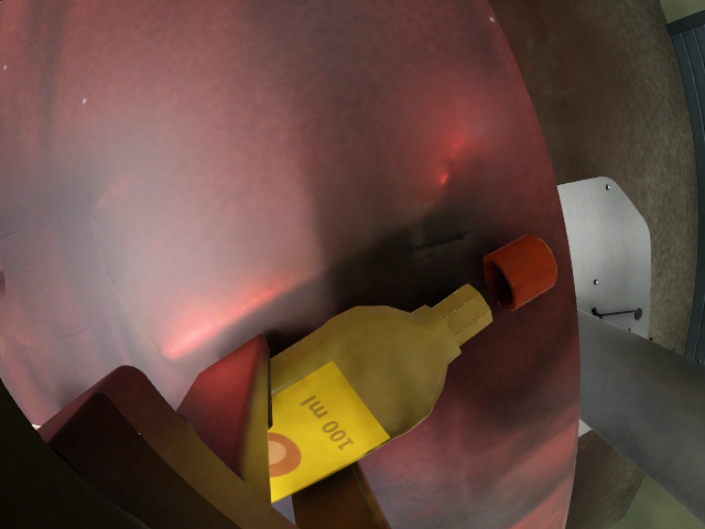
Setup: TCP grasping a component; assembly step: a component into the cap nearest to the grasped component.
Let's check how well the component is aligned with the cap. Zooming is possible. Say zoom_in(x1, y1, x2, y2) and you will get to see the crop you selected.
zoom_in(350, 210, 570, 430)
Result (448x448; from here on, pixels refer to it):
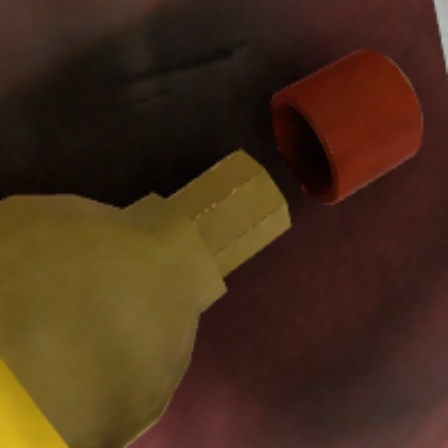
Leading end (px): (260, 189)
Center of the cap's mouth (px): (301, 150)
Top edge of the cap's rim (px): (276, 103)
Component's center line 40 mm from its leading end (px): (52, 333)
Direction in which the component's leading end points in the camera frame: [0.84, -0.54, 0.08]
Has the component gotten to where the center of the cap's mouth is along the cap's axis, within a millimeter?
No
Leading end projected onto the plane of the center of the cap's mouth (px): (304, 165)
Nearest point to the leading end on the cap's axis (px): (256, 175)
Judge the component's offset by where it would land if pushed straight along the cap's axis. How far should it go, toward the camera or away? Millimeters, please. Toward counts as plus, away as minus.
+1.8 mm
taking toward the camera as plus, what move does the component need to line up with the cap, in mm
+1.8 mm
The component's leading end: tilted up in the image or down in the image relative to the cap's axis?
Up
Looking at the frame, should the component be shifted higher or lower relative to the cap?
Higher
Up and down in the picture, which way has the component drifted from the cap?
Down
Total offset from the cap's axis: 2.9 mm
